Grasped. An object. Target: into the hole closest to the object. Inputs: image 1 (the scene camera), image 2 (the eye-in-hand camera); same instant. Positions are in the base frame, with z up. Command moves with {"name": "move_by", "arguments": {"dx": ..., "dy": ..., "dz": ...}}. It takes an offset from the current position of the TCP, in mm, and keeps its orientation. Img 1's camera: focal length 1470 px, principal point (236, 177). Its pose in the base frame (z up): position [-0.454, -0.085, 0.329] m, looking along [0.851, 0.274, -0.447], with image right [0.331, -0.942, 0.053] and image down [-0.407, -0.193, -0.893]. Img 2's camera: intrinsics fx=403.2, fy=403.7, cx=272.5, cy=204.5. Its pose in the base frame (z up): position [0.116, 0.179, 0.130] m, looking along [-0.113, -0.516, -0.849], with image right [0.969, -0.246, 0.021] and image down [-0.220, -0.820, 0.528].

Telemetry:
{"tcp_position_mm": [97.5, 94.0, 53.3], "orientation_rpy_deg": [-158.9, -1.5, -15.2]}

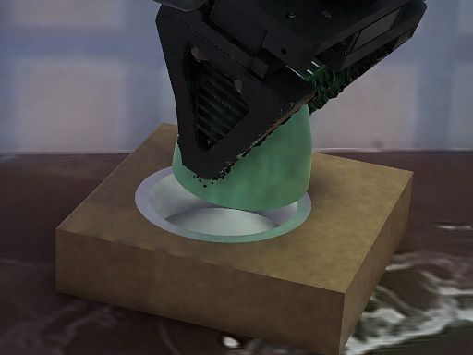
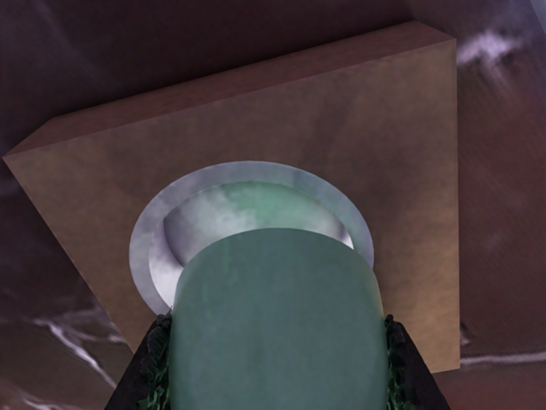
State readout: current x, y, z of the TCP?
[97.5, 94.0, 53.3]
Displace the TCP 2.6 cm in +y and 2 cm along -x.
{"name": "move_by", "arguments": {"dx": -20.0, "dy": 26.0, "dz": 0.0}}
